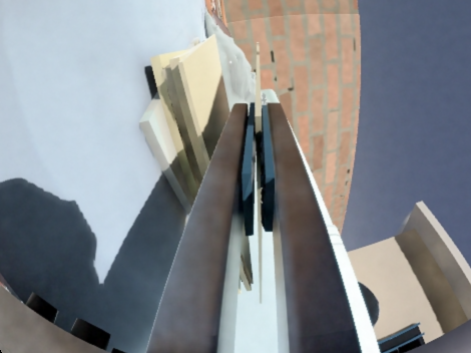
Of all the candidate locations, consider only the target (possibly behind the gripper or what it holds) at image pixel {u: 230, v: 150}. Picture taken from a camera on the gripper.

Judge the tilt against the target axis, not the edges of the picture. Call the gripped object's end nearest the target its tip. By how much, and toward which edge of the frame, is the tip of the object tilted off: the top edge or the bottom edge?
9° toward the top edge
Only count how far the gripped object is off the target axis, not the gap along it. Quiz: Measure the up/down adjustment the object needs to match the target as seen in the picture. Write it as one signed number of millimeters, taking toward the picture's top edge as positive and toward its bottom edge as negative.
+23.1 mm
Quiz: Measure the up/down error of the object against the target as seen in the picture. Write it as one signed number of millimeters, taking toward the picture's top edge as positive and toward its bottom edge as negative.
-23.1 mm
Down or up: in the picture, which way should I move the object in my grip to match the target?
up
